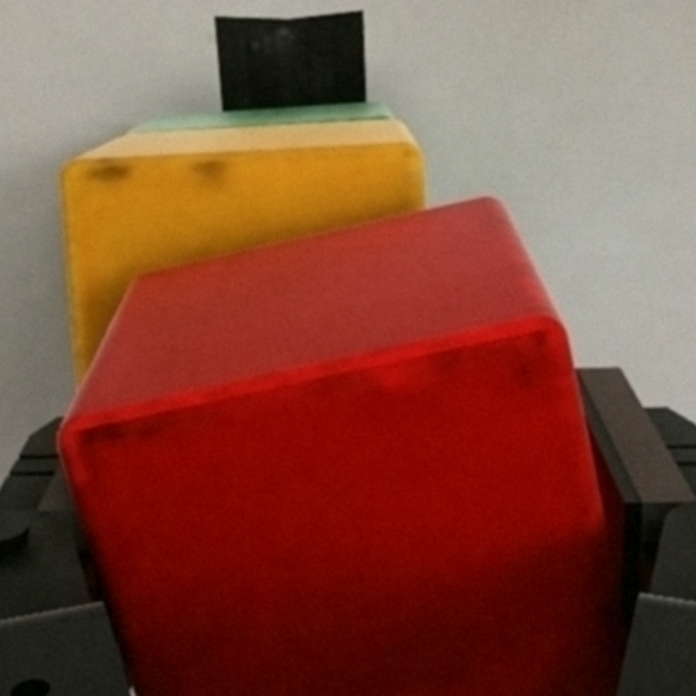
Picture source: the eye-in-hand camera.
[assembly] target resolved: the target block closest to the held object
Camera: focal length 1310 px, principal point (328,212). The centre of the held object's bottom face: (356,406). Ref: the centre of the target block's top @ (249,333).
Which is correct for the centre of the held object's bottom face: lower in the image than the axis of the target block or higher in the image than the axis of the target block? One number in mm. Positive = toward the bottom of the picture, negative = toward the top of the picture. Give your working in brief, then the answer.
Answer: Leading end at (356,406), target block at (249,333)
Gap along the axis ≈ 5.4 mm
Pushed straight on, it lands at (355,394)
Its miss has a component of 60.9 px toward the bottom of the picture
Scale that way ≈ 7.5 px/mm
Offset = 60.9 / 7.5 = 8.1 mm
=> 8.1

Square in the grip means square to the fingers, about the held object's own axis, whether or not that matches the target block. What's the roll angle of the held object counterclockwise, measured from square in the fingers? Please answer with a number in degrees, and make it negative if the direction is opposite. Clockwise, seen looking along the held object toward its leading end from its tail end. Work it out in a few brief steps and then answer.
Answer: Across its leading end, its midline runs from (178,444) to (536,367)
Square in the fingers, that would run from (173,409) to (539,403)
So it's rolled about 12° counterclockwise
=> 12

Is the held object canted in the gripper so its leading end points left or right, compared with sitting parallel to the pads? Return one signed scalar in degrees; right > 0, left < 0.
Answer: 0

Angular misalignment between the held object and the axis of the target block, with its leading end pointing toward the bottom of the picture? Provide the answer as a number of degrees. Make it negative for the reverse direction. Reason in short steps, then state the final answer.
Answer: Leading end at (356,406)
30 mm back along its center line: (360,521)
If it were straight, that would be at (358,489)
The difference has a component of 33.6 px toward the bottom of the picture
At about 9.24 px/mm, that's 33.6 / 9.24 = 3.6 mm
Its tail end leans asin(3.6 / 30) = 7° that way, so its leading end points toward the top of the picture
=> -7

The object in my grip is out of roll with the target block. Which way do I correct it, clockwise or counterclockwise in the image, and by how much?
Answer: Clockwise, by 10°.

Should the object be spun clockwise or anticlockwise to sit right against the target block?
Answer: clockwise
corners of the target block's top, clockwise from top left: (56,164), (421,144), (436,497), (85,514)
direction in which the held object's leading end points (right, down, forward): [0.01, -0.26, 0.97]
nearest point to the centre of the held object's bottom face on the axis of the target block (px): (246,343)
